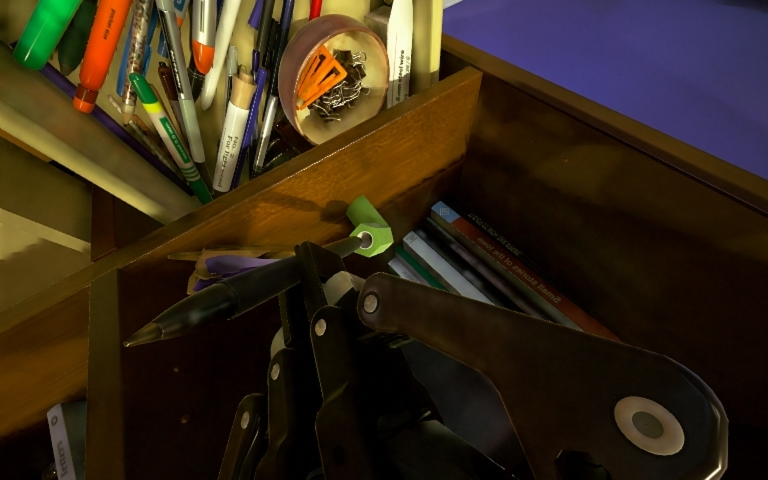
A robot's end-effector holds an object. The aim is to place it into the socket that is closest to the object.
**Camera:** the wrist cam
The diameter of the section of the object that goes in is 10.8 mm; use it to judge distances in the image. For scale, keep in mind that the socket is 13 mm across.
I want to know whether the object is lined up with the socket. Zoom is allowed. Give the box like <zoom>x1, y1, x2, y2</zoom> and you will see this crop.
<zoom>310, 180, 410, 280</zoom>
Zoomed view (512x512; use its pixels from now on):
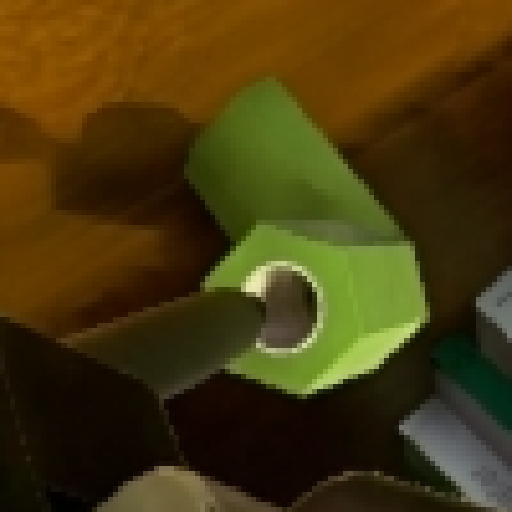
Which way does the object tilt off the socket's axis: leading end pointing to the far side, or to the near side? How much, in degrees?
far side, 3°
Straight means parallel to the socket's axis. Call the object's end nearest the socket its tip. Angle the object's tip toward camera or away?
toward
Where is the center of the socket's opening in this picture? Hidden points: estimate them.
(280, 308)
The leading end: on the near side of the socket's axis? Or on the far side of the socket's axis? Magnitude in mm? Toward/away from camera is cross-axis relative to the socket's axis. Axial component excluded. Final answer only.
far side, 1.7 mm
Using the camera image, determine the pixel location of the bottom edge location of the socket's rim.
(287, 350)
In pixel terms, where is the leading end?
(249, 312)
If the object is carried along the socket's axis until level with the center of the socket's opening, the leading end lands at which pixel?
(269, 309)
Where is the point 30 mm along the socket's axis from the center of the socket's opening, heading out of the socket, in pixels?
(197, 323)
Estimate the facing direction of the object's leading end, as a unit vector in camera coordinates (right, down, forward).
[0.21, -0.13, 0.97]
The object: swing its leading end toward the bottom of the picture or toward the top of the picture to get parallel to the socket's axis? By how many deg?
down, 5°
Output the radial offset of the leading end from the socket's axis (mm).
1.7 mm
